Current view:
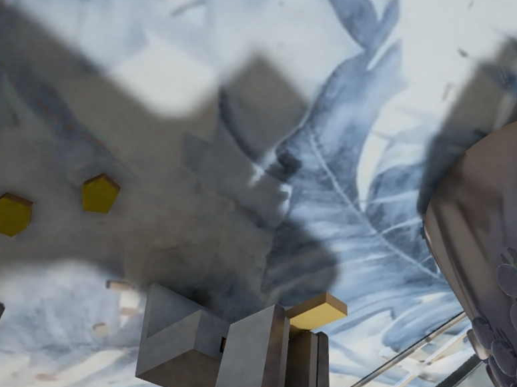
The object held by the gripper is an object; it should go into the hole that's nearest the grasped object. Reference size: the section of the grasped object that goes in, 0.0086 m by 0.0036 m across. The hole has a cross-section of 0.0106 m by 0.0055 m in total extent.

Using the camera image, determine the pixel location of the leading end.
(231, 349)
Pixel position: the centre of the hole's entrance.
(232, 349)
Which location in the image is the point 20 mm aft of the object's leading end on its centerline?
(273, 331)
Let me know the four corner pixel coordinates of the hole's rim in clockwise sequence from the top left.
(222, 336), (245, 347), (243, 362), (219, 351)
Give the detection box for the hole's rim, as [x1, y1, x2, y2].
[219, 336, 245, 362]
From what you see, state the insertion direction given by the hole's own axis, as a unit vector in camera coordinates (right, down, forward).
[-0.76, 0.46, 0.47]
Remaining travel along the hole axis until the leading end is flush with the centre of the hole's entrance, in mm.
2.7 mm
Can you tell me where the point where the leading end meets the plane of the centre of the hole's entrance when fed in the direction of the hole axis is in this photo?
(226, 352)
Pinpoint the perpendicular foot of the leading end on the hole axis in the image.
(237, 347)
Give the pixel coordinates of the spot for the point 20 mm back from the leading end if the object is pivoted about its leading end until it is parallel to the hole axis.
(273, 330)
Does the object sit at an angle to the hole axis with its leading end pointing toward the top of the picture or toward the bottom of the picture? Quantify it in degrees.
1 degree up
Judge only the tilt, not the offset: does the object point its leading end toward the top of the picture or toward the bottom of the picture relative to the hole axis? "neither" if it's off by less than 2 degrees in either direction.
neither
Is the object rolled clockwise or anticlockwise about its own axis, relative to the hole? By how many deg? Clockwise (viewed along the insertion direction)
0 degrees
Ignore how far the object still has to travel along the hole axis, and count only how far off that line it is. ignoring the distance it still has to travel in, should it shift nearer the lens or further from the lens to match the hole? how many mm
further from the lens, 3.1 mm
